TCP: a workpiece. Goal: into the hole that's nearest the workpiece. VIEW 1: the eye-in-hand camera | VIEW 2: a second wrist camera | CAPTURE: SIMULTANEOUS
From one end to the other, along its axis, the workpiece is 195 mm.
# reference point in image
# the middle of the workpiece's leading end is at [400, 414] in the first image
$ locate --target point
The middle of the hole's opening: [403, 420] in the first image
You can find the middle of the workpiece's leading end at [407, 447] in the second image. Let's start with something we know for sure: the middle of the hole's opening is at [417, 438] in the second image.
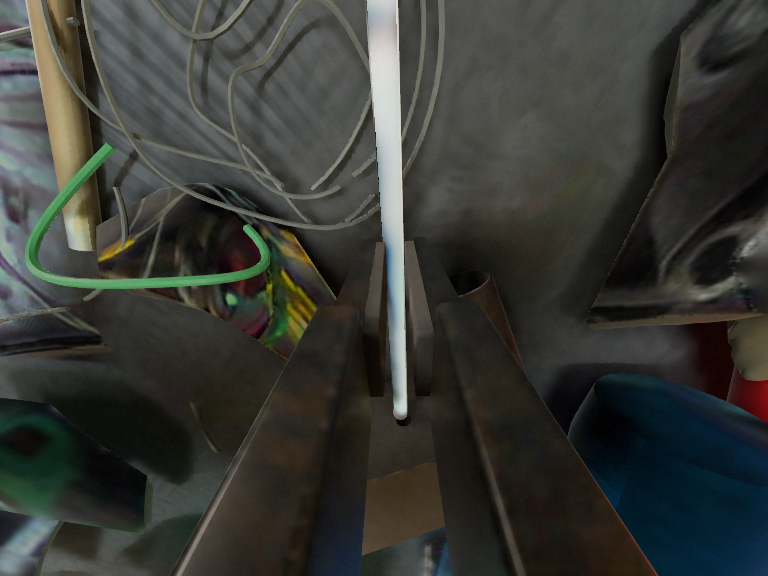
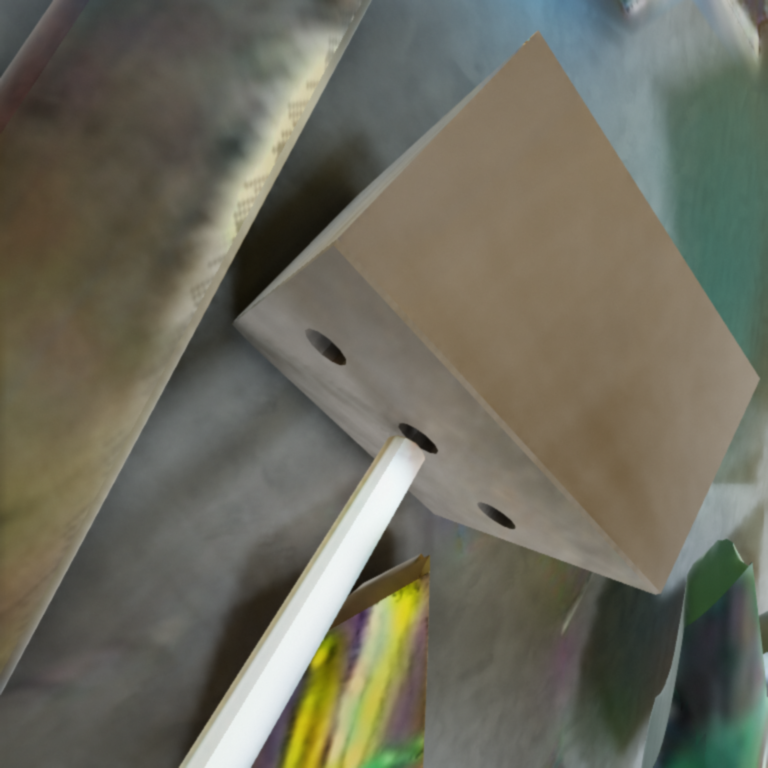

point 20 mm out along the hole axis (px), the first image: [399, 390]
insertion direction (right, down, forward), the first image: [0.14, 0.95, 0.28]
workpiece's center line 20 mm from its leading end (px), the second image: [351, 540]
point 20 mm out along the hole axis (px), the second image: [350, 531]
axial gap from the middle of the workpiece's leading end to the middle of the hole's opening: 1.7 mm
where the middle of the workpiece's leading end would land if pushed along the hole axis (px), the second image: [412, 440]
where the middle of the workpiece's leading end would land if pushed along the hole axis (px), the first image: [400, 416]

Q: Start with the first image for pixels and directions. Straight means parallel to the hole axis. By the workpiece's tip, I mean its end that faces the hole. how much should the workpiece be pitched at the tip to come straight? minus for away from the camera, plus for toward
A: +13.4°

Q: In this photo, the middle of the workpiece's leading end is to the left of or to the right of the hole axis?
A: left

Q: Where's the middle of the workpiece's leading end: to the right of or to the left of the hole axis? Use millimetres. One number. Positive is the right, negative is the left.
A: -1.3

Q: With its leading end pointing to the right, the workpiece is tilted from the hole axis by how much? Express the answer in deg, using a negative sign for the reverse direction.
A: -3.6

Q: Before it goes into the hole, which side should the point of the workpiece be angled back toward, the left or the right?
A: It should be angled back toward the right.

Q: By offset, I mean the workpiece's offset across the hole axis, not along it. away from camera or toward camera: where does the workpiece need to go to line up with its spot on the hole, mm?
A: toward camera, 2.9 mm

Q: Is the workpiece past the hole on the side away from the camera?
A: Yes
